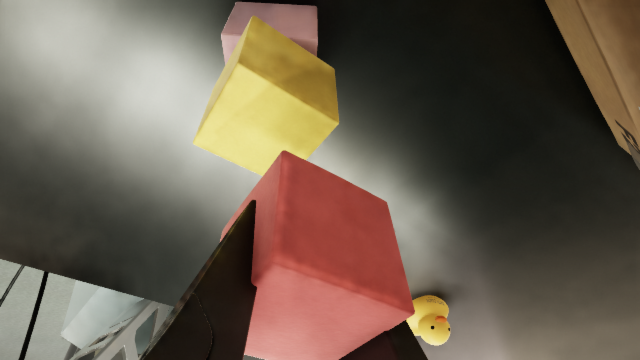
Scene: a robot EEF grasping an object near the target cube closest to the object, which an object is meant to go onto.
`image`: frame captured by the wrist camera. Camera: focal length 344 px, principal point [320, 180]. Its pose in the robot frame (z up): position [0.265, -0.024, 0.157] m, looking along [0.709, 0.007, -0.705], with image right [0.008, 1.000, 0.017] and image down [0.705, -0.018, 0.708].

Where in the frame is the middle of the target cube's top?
[264, 134]
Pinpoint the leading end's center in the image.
[303, 214]
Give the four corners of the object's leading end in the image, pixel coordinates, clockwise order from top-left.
[282, 145], [388, 200], [318, 265], [222, 227]
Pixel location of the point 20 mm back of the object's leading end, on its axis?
[302, 272]
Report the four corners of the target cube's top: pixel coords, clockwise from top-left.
[237, 61], [341, 122], [283, 187], [190, 145]
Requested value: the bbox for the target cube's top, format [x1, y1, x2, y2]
[190, 61, 341, 187]
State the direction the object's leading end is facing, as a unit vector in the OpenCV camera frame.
[-0.03, -0.65, 0.76]
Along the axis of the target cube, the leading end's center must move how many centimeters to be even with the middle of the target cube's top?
2.29 cm
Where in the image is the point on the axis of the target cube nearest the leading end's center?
[255, 186]
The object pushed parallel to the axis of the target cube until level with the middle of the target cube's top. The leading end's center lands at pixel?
[304, 162]
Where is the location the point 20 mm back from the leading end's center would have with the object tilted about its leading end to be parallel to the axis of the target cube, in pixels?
[301, 275]
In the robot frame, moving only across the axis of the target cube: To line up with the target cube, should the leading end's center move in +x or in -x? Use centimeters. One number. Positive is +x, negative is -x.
-1.25
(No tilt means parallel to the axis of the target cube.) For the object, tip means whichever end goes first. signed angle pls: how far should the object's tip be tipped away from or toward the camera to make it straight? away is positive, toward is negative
-5°
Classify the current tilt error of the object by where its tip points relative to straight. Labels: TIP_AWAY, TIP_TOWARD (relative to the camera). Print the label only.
TIP_AWAY
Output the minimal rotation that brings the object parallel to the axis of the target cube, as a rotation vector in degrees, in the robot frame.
[1, 5, 0]
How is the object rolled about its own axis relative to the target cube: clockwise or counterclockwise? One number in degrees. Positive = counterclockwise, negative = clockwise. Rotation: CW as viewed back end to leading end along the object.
1
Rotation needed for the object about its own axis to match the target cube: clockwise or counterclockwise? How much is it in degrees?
Clockwise, 1°
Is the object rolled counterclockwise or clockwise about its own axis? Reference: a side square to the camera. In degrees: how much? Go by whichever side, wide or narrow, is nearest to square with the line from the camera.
Clockwise, 32°
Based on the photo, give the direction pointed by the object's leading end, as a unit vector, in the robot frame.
[0.08, -0.01, -1.00]
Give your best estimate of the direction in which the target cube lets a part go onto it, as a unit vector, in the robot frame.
[0.00, 0.00, -1.00]
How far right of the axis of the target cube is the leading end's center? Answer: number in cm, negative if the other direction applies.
1.40
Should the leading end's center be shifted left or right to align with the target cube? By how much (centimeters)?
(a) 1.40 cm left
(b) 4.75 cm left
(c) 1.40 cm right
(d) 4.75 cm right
a
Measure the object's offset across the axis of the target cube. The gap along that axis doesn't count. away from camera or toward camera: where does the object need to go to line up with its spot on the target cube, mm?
toward camera, 10.7 mm
